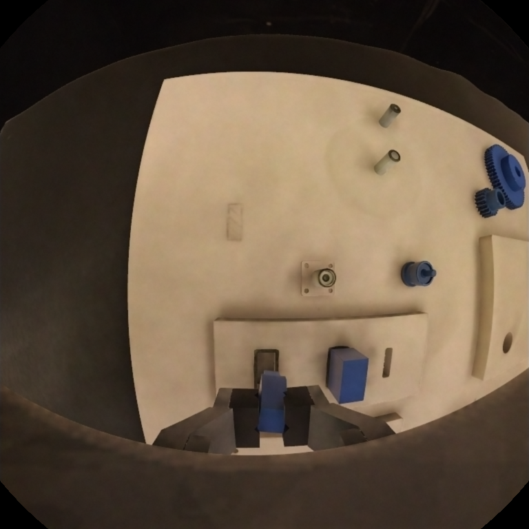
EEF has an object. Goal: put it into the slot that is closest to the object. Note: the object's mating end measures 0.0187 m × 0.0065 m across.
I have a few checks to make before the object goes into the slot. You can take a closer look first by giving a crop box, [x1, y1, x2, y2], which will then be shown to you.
[200, 310, 330, 440]
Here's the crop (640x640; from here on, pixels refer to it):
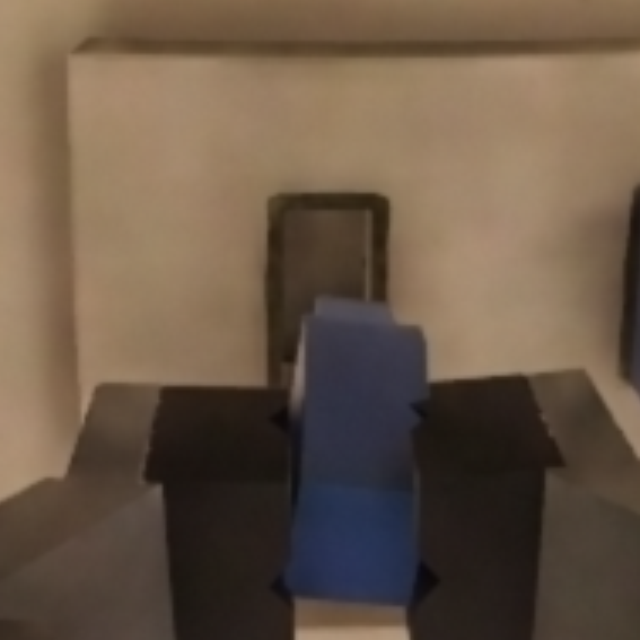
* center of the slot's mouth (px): (327, 306)
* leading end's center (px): (338, 393)
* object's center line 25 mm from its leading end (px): (355, 536)
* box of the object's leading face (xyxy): [287, 294, 391, 484]
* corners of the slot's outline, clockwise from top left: (282, 208), (373, 208), (369, 397), (282, 398)
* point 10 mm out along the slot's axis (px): (331, 348)
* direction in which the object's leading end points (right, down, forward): [-0.03, 0.10, 0.99]
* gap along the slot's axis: 11.7 mm
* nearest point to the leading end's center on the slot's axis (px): (331, 355)
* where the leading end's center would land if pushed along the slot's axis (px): (333, 341)
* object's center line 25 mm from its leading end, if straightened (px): (355, 545)
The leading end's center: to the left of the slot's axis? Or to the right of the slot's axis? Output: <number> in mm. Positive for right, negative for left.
0.2
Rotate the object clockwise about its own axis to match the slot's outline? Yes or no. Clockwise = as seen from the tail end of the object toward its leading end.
no
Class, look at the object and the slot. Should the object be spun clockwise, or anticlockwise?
anticlockwise
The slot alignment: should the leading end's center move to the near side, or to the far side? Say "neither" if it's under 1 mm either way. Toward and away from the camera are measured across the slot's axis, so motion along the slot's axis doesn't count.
near side
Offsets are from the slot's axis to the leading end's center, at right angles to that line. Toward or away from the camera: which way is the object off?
Away from the camera
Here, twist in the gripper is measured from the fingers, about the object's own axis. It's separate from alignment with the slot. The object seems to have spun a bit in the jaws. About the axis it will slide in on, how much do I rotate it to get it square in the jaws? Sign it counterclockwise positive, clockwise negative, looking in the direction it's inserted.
9°
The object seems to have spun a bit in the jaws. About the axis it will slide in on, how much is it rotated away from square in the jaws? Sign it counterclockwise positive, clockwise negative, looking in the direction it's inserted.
-9°
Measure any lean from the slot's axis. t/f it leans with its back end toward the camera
true
